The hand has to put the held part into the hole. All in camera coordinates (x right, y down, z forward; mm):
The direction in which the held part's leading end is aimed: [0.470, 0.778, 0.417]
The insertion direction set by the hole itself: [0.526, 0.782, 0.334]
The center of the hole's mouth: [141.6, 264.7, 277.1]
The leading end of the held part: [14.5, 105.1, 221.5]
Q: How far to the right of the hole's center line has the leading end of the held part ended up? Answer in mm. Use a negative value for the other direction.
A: -19

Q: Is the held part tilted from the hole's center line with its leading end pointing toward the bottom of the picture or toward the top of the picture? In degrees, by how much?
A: 4 deg up

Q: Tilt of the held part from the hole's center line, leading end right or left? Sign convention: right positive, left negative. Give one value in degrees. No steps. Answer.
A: -4

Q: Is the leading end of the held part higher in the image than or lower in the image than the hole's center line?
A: higher
